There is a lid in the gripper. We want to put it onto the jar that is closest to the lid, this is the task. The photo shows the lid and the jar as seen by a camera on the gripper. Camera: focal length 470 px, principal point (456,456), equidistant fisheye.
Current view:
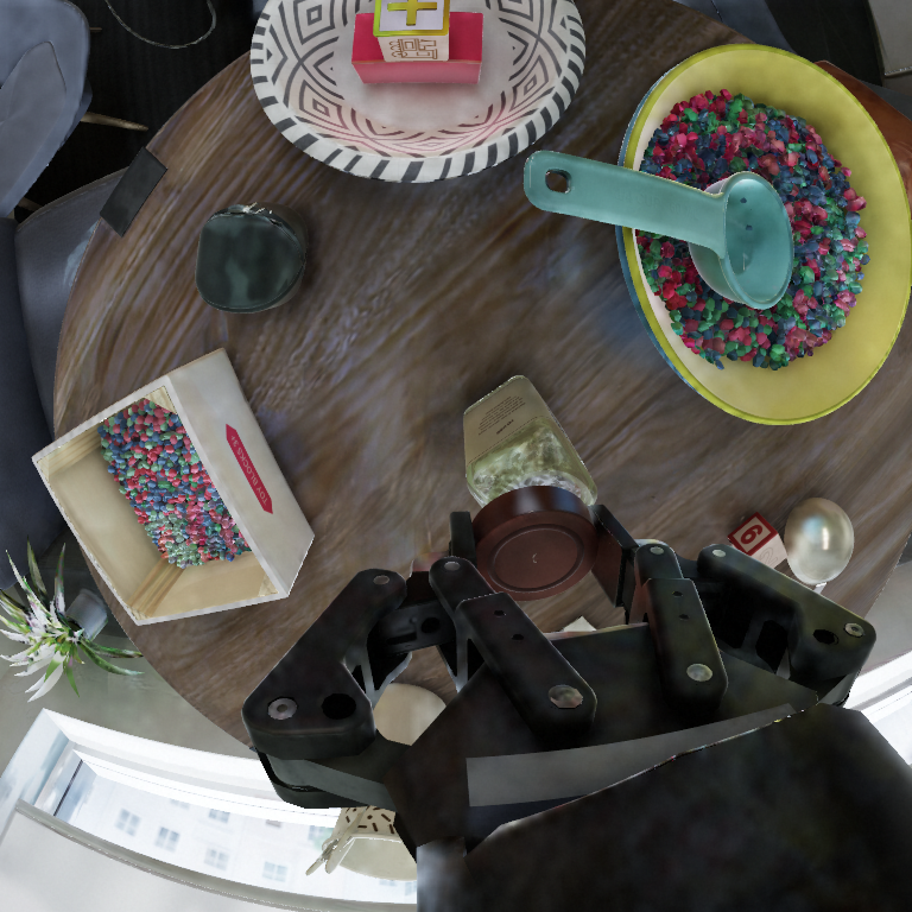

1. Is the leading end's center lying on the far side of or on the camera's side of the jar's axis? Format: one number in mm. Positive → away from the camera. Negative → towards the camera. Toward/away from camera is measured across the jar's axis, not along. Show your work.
Leading end at (530,535), jar at (543,517)
Gap along the axis ≈ 6.3 mm
Pushed straight on, it lands at (527,525)
Its miss has a component of 3.3 px away from the camera
Scale that way ≈ 2.29 px/mm
Offset = 3.3 / 2.29 = 1.4 mm
=> 1.4
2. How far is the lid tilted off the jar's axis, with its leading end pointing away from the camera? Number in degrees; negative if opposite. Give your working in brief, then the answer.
If it were straight, the lid would be seen about 35° from end-on
It's seen about 46° from end-on
Its tail end leans 46 - 35 = 11° away from the camera, so its leading end points towards the camera
=> -11
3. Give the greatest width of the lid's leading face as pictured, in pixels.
126
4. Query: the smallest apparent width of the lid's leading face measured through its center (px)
89
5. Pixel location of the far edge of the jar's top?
(554,557)
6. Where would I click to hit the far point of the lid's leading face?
(541,573)
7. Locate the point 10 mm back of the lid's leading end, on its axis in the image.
(535,555)
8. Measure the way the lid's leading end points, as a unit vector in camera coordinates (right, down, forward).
[-0.05, -0.57, 0.82]
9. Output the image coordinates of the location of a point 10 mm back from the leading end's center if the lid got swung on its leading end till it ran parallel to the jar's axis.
(534,551)
